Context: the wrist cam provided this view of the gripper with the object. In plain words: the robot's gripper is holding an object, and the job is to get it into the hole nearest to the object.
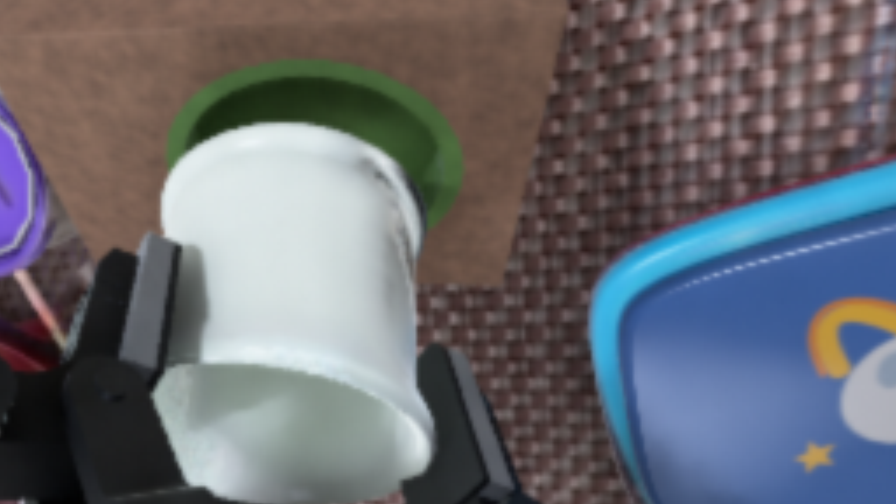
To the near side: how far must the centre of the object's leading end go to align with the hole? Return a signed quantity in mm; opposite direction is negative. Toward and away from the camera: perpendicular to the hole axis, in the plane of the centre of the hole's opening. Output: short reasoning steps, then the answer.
Leading end at [292, 218], hole at [310, 176]
Gap along the axis ≈ 15.1 mm
Pushed straight in, it lands at [298, 173]
Its miss has a component of 1.2 px to the near side
Scale that way ≈ 2.56 px/mm
Offset = 1.2 / 2.56 = 0.5 mm
Answer: -0.5

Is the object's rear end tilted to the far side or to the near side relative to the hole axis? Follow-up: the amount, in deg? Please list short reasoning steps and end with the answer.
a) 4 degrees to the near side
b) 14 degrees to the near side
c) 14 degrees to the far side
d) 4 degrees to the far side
Leading end at [292, 218]
50 mm back along its center line: [268, 396]
If it were straight, that would be at [267, 404]
The difference has a component of 6.8 px to the near side
At about 1.95 px/mm, that's 6.8 / 1.95 = 3.5 mm
Its rear end leans asin(3.5 / 50) = 4° that way, so its leading end points to the far side
Answer: a
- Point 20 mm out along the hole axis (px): [303, 237]
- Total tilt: 4 degrees
